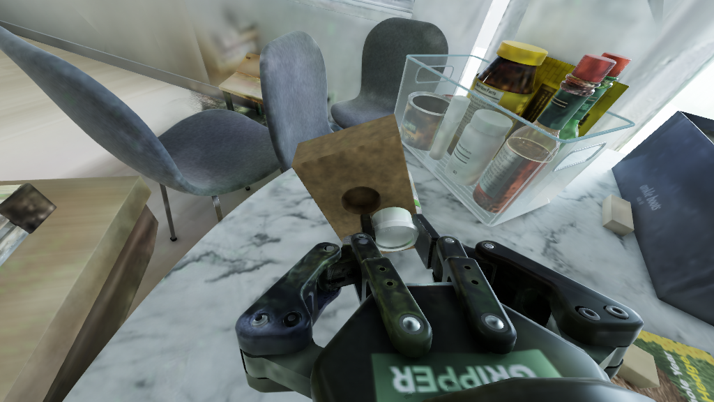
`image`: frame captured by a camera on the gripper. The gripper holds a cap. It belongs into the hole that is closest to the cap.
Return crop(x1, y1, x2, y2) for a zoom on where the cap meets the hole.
crop(330, 130, 490, 290)
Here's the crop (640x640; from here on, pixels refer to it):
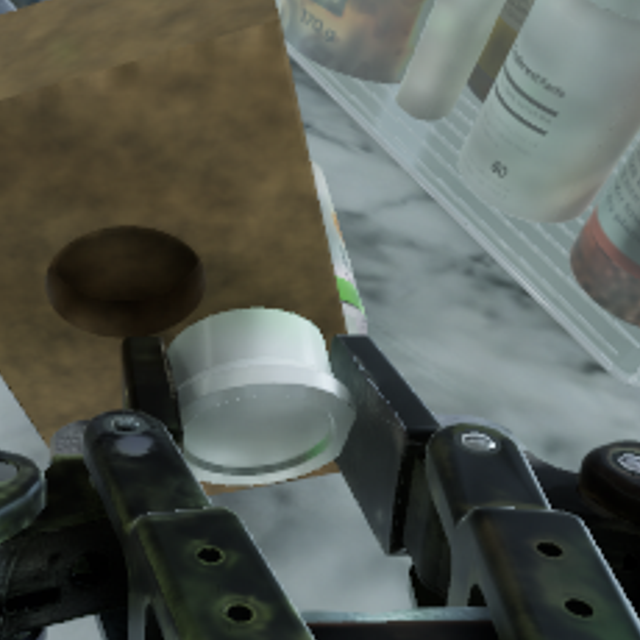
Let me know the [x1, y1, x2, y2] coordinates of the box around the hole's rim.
[45, 226, 206, 337]
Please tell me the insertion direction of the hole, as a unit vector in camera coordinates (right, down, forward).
[-0.01, -0.72, 0.69]
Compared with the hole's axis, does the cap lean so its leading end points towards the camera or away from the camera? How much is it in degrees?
5° towards
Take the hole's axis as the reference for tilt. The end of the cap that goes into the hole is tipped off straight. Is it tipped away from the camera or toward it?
toward
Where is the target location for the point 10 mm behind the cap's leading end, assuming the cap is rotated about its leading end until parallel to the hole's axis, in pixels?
(250, 401)
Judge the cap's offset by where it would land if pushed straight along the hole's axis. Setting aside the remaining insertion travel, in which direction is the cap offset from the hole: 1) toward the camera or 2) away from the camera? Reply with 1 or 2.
2
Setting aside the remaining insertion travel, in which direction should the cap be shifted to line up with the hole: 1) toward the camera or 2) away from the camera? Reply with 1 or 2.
1
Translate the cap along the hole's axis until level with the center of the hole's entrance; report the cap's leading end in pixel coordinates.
(234, 290)
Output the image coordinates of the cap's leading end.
(243, 356)
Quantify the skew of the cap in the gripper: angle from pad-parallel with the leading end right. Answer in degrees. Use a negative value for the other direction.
0
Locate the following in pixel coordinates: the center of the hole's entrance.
(125, 285)
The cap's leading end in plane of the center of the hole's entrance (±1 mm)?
No
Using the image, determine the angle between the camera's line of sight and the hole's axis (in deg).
46
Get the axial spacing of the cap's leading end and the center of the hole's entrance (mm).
16
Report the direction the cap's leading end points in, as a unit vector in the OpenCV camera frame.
[-0.03, -0.77, 0.64]
